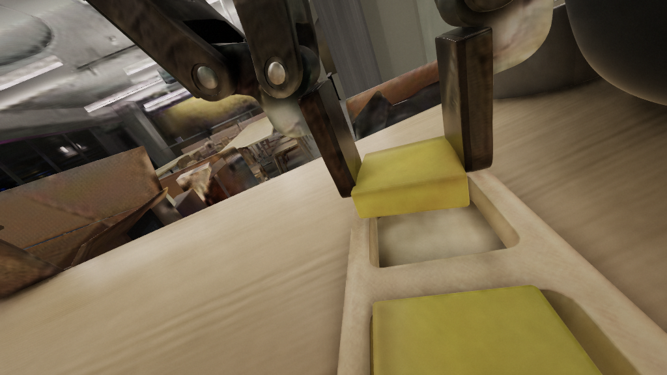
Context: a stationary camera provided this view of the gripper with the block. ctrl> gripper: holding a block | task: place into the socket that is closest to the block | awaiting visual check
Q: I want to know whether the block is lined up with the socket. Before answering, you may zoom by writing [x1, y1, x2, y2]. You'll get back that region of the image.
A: [290, 100, 560, 370]
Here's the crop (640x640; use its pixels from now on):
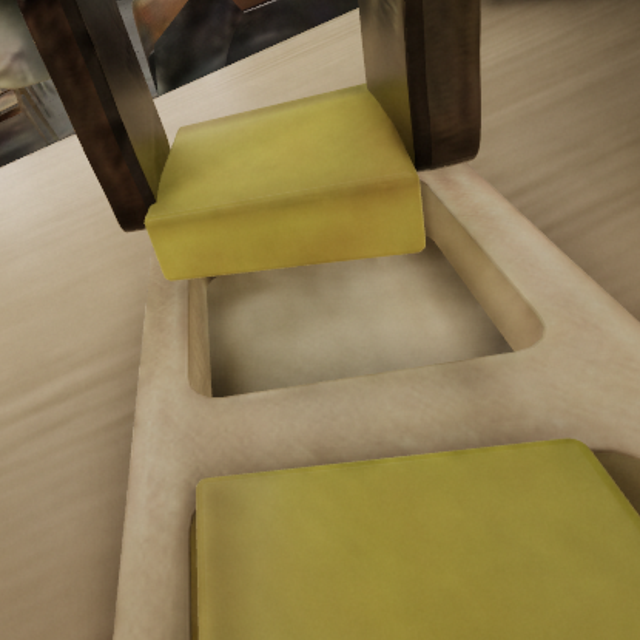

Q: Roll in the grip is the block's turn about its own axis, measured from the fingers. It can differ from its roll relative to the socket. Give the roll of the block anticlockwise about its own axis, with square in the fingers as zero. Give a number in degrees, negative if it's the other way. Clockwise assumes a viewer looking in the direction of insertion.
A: -5.8

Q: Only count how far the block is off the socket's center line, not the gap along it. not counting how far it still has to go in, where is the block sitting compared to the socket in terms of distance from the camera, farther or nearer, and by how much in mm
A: farther, 7.9 mm

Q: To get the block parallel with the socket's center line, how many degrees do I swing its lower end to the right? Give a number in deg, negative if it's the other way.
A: 1.4

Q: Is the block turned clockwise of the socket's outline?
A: Yes.

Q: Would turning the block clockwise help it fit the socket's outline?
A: No.

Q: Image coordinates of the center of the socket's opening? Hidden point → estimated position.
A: [319, 270]

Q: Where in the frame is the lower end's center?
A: [282, 207]

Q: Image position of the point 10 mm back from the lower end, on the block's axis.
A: [268, 149]

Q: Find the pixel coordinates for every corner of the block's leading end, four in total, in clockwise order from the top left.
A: [192, 177], [382, 140], [428, 255], [164, 285]

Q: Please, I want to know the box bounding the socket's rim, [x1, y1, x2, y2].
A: [186, 172, 564, 402]

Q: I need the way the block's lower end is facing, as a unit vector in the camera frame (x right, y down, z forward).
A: [0.34, 0.84, 0.43]

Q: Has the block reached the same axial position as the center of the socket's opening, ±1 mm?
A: no

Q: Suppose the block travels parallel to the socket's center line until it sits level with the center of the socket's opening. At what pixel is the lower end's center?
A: [292, 243]
